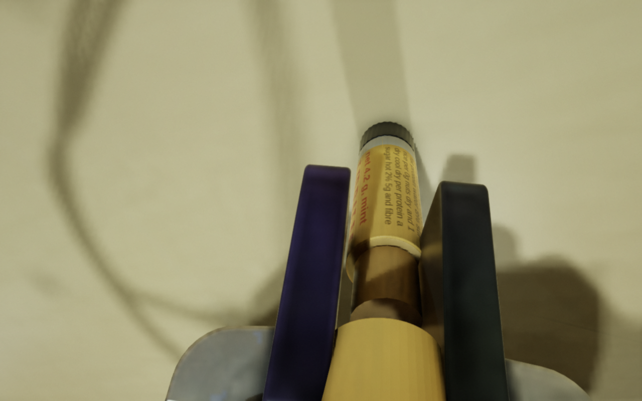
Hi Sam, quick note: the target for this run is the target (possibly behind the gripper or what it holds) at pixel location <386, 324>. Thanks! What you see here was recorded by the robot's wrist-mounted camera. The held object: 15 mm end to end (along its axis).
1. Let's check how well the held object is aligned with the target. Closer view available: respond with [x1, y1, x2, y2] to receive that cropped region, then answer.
[230, 150, 470, 390]
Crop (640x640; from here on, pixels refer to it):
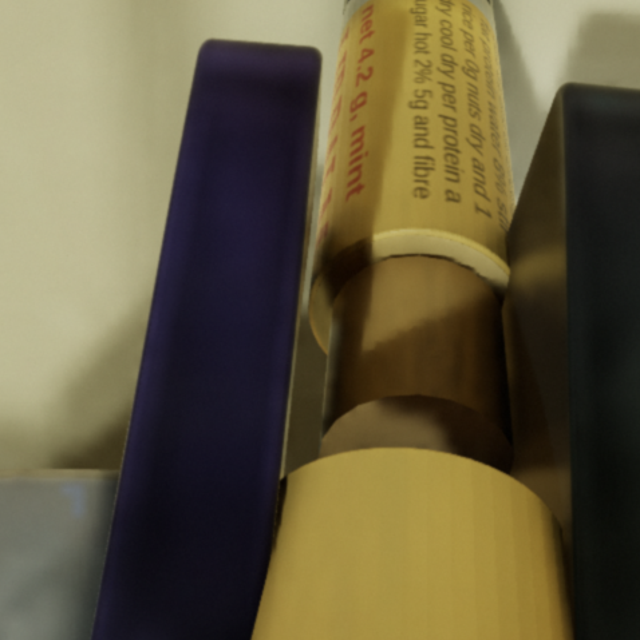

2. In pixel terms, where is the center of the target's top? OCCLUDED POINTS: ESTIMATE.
(415, 465)

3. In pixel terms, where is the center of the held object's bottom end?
(405, 545)

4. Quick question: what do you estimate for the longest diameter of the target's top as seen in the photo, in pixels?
197 px

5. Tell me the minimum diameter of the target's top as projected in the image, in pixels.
133 px

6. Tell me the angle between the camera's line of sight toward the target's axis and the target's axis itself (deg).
48°

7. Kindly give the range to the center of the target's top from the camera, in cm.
7.5 cm

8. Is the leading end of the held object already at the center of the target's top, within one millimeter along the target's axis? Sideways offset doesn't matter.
No

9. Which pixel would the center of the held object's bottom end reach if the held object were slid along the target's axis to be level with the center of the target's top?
(407, 385)

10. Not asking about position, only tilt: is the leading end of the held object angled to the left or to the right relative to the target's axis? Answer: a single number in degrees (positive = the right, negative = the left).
0

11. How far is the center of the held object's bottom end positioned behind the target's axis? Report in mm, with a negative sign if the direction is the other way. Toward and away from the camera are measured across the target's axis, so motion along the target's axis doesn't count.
-6.5

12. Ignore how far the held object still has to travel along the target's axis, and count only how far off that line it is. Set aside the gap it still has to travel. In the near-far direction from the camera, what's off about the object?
It's too near the camera.

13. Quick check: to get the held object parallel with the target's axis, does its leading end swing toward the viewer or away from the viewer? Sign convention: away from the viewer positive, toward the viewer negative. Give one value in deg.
3
